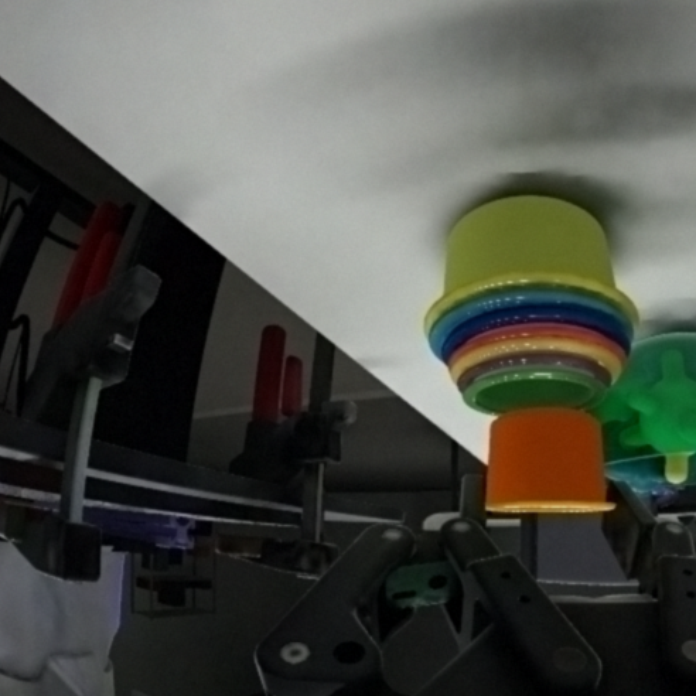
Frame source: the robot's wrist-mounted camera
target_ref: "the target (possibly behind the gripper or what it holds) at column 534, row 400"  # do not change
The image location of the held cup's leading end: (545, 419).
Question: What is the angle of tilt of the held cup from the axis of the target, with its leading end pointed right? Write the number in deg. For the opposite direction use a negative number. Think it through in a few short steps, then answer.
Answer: Leading end at (545, 419)
30 mm back along its center line: (545, 499)
If it were straight, that would be at (547, 499)
The difference has a component of 1.6 px left
At about 2.71 px/mm, that's 1.6 / 2.71 = 0.6 mm
Its back end leans asin(0.6 / 30) = 1° that way, so its leading end points right
So: 1
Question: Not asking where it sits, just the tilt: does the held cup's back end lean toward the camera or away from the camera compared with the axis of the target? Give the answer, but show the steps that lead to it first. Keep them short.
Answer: If it were straight, the held cup would be seen about 75° from end-on
It's seen about 77° from end-on
Its back end leans 77 - 75 = 2° away from the camera, so its leading end points toward the camera
So: away
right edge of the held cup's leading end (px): (597, 419)
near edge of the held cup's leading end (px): (545, 406)
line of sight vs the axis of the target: 72°
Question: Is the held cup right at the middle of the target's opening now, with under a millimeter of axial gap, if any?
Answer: no
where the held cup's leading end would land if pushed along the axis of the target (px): (544, 402)
